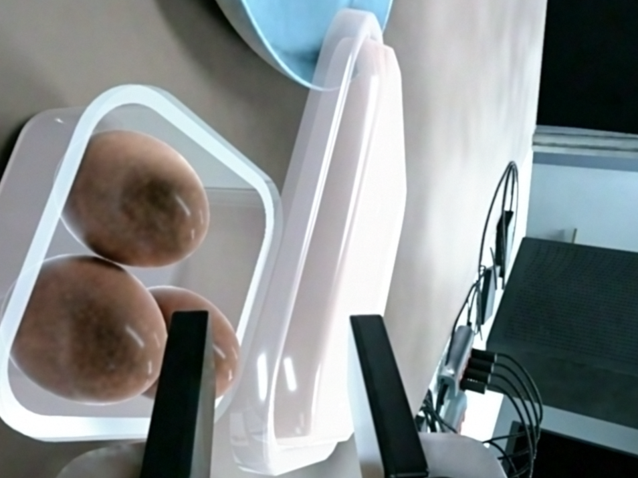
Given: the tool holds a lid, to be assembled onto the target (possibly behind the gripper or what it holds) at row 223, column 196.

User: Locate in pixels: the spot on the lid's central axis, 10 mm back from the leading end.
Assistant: [366, 271]

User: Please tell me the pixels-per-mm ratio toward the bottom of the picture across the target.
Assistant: 3.4

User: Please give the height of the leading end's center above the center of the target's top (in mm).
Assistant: 44.1

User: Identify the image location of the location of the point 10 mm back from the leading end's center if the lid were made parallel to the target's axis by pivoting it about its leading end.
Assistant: [364, 271]

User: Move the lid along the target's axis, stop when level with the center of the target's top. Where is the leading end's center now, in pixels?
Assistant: [199, 240]

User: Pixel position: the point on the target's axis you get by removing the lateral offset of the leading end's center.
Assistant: [329, 246]

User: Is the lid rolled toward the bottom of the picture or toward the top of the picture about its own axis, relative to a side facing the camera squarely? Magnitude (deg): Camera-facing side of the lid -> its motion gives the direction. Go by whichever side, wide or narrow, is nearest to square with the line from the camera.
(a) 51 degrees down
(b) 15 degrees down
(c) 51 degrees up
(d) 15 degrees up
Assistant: d

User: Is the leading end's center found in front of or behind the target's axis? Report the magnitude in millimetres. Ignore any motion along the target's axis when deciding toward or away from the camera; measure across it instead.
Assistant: 2.5 mm behind

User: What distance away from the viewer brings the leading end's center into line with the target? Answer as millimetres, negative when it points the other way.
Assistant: -2.5

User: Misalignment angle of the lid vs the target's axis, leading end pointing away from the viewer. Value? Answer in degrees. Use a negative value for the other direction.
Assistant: -13

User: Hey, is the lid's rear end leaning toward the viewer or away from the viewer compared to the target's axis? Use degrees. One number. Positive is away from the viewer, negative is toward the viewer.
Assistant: 13

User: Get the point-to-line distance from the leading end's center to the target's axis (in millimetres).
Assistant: 5.5
